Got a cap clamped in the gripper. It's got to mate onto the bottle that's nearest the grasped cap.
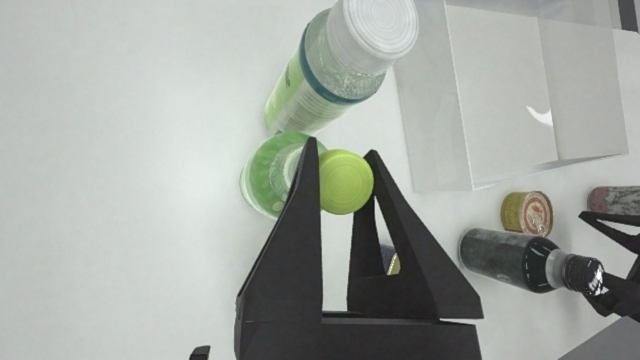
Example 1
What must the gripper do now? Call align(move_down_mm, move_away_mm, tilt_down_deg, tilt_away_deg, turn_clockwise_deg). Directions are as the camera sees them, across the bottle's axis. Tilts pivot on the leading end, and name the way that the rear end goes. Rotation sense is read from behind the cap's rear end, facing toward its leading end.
align(-6.0, -5.8, -13, 10, 0)

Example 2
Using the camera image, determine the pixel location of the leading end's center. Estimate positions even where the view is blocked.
(336, 179)

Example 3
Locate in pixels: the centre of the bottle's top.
(316, 171)

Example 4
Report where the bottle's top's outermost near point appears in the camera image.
(292, 174)

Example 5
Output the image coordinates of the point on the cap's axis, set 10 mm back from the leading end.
(342, 184)

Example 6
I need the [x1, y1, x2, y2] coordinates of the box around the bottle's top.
[292, 146, 338, 195]

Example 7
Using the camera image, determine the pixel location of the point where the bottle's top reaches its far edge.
(338, 167)

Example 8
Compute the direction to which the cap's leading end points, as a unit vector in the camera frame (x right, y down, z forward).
[-0.21, -0.21, 0.95]

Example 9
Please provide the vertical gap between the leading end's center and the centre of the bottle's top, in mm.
10.2

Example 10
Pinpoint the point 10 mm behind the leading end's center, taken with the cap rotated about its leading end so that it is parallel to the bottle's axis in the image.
(345, 178)

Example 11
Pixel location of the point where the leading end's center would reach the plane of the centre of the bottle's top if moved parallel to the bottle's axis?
(328, 180)
